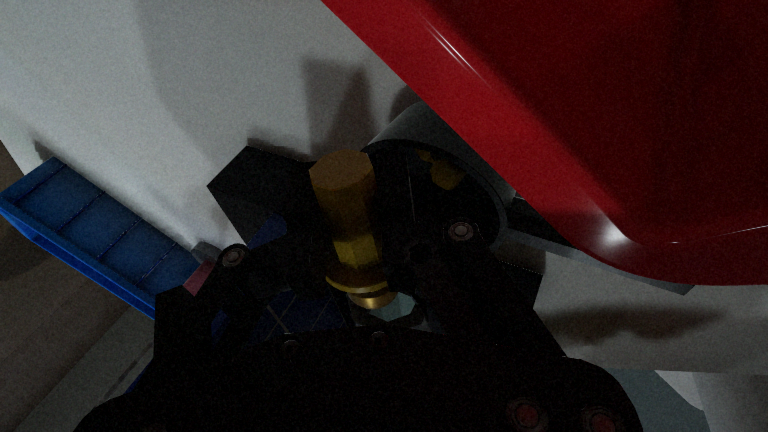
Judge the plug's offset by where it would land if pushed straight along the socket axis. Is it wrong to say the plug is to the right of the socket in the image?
Yes
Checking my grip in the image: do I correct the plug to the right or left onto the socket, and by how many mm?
Right, 4 mm
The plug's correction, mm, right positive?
4 mm
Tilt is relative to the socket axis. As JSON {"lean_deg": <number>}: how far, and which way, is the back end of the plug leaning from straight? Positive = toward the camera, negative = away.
{"lean_deg": -6}
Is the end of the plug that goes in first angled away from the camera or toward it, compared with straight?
toward
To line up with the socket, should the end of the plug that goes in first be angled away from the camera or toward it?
away
